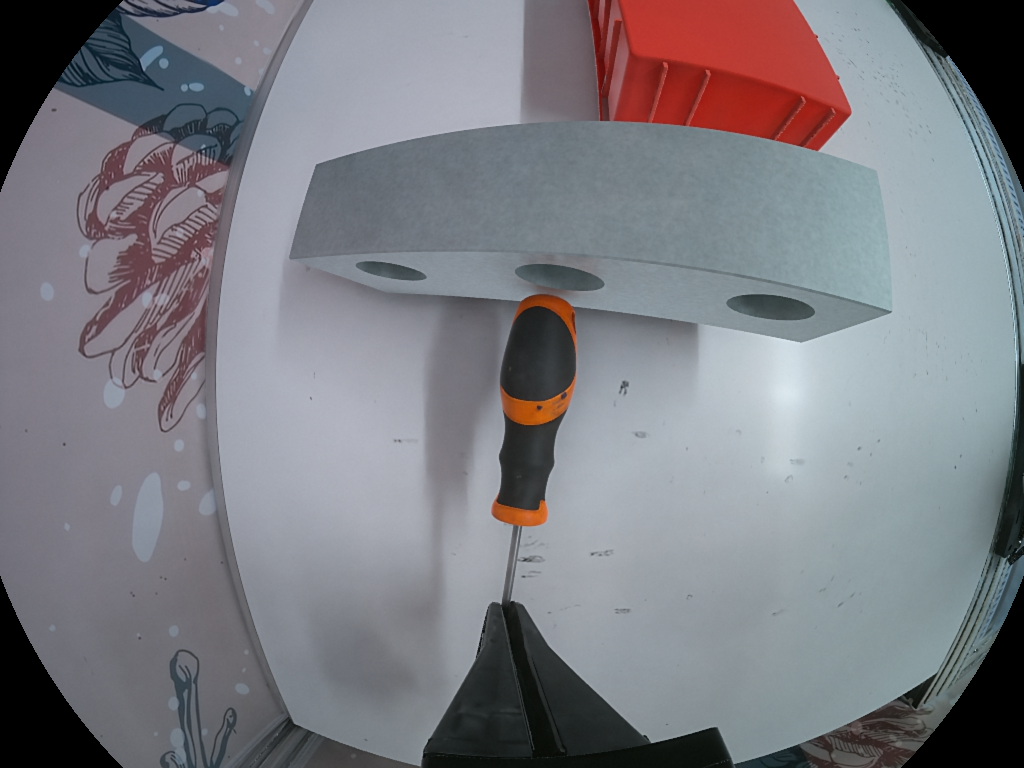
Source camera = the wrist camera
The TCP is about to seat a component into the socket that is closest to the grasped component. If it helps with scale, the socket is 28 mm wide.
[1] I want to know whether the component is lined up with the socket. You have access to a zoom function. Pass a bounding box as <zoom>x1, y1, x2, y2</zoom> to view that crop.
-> <zoom>400, 200, 750, 550</zoom>
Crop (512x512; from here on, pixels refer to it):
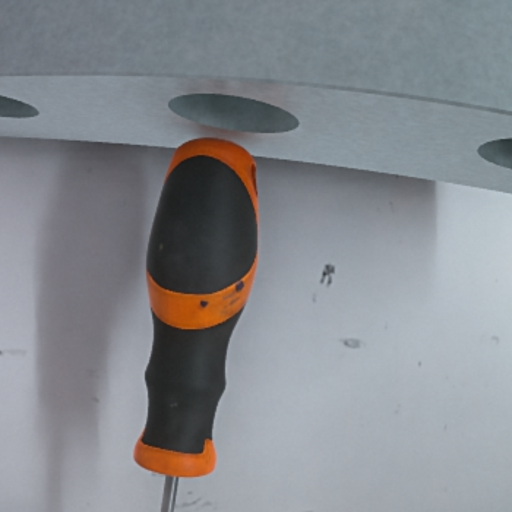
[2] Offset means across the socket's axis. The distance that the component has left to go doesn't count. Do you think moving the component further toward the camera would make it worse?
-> No
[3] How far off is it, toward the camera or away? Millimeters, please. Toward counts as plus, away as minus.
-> -22.0 mm
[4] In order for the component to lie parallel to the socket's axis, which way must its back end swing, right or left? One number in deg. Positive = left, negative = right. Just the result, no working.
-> 1
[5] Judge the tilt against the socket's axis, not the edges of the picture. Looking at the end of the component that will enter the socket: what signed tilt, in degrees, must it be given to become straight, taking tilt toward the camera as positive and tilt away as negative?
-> 5°
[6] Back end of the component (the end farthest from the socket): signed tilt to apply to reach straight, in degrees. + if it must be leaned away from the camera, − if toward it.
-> 5°
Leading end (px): (216, 141)
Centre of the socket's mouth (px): (233, 115)
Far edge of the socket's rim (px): (230, 129)
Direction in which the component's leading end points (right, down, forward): [0.14, -0.99, 0.05]
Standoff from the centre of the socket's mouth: 1.6 mm
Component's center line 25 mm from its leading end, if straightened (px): (201, 241)
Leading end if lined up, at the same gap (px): (232, 122)
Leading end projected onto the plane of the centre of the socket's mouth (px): (217, 135)
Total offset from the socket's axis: 22.2 mm
